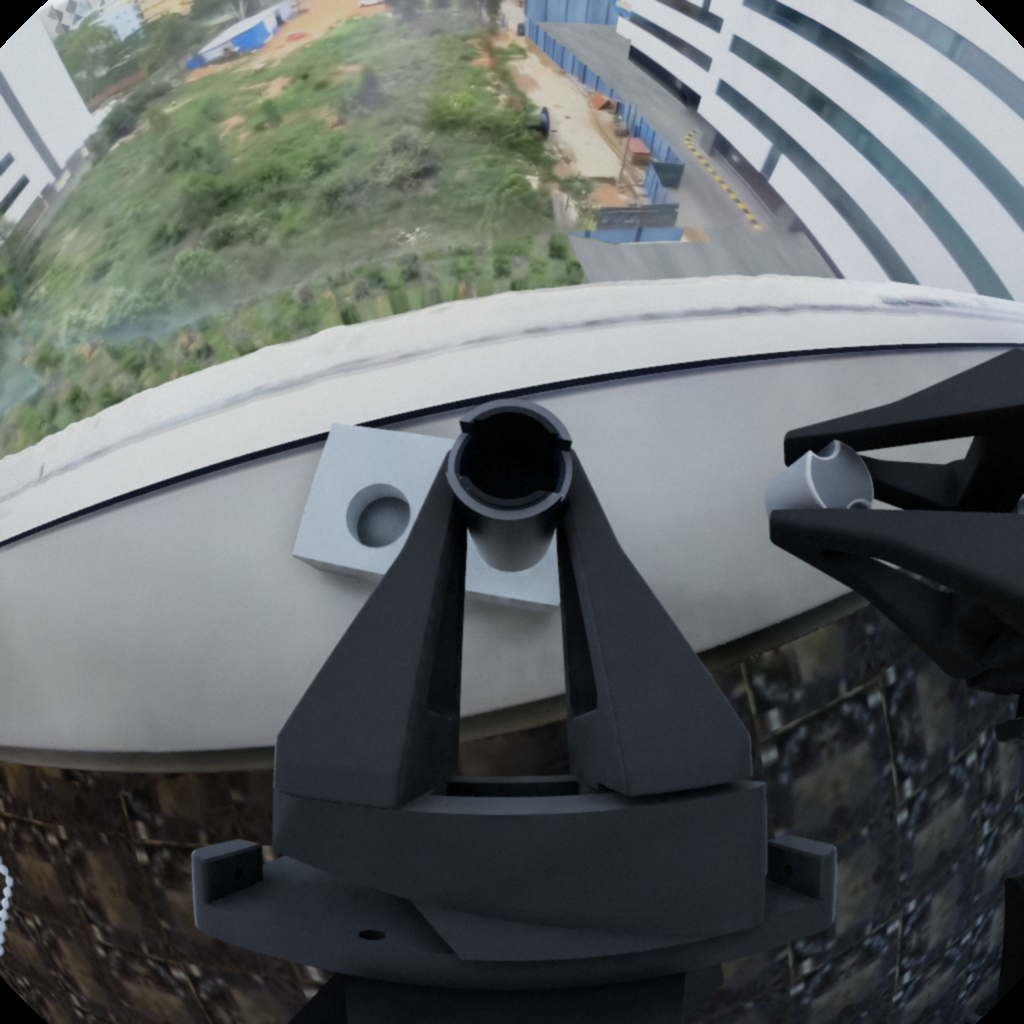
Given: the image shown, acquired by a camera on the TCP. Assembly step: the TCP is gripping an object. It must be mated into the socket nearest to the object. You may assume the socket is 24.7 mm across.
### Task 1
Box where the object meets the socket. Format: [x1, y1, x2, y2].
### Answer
[320, 380, 600, 660]
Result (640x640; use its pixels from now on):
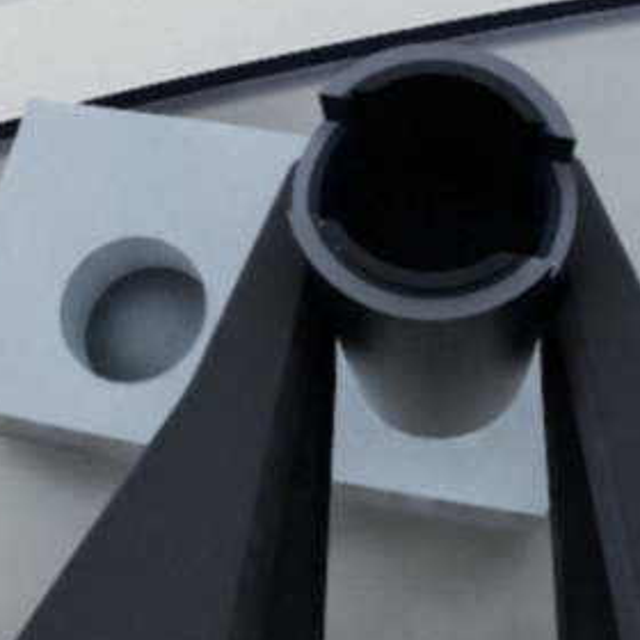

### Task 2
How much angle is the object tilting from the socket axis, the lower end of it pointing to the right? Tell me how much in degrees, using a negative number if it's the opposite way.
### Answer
+1.5

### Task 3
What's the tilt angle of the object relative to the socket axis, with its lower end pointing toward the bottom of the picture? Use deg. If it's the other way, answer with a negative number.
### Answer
-2.1

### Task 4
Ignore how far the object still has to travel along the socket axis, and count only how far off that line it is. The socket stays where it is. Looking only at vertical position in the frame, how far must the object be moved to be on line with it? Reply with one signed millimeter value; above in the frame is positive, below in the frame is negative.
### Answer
+5 mm

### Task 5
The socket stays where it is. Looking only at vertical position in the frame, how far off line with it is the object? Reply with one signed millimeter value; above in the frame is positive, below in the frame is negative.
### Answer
-5 mm
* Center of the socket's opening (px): [435, 361]
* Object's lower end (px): [439, 350]
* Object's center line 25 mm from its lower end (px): [437, 298]
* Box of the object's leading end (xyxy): [350, 265, 528, 438]
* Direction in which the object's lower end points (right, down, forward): [0.01, 0.27, 0.96]

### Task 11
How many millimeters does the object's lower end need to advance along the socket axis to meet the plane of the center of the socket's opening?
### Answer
Hard to tell from nearly end-on: roughly 10 to 28 mm. A side view would settle it.
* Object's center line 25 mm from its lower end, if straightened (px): [443, 290]
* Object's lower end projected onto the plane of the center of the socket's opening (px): [437, 392]
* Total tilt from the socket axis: 2.6°
